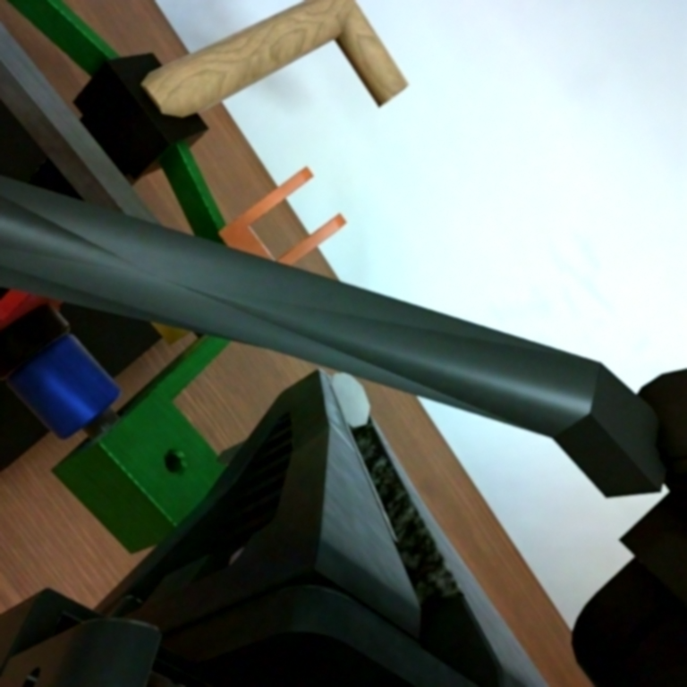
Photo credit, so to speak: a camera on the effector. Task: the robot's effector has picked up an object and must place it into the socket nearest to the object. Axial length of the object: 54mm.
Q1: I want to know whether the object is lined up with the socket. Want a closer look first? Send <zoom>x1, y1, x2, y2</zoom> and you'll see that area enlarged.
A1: <zoom>130, 420, 250, 540</zoom>
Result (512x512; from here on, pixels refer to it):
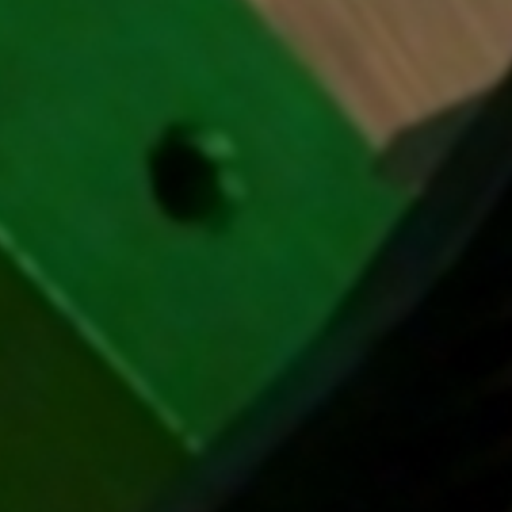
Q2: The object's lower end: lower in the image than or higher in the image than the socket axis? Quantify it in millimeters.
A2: lower, 5.2 mm
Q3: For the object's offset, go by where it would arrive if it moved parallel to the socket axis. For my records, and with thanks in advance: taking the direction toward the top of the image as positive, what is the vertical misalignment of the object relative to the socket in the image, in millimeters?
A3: -5.2 mm
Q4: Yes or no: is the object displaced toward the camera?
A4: No
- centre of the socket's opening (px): (195, 178)
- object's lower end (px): (377, 173)
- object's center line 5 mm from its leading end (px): (422, 153)
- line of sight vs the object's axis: 40.8°
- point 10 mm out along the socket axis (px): (283, 135)
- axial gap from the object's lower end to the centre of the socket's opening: 8.1 mm
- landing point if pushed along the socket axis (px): (307, 206)
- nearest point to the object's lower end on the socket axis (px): (266, 143)
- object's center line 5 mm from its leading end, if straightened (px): (422, 152)
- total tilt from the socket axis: 0.9°
